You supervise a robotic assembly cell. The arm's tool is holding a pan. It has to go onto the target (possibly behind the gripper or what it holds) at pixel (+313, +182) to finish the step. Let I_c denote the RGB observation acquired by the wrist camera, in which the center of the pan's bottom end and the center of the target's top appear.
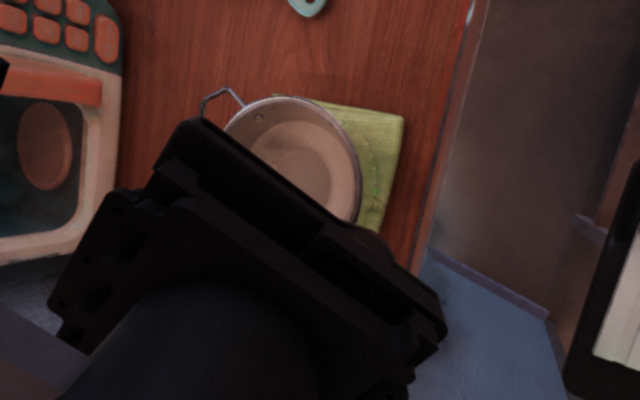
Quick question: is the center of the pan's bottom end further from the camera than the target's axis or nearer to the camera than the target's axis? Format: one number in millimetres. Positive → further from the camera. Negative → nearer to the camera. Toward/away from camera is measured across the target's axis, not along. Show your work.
Leading end at (302, 182), target at (313, 182)
Gap along the axis ≈ 30.0 mm
Pushed straight on, it lands at (322, 180)
Its miss has a component of 8.6 px nearer to the camera
Scale that way ≈ 1.27 px/mm
Offset = 8.6 / 1.27 = 6.8 mm
Answer: -6.8

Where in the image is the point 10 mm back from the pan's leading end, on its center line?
(294, 183)

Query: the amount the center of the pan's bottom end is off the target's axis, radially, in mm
6.8 mm
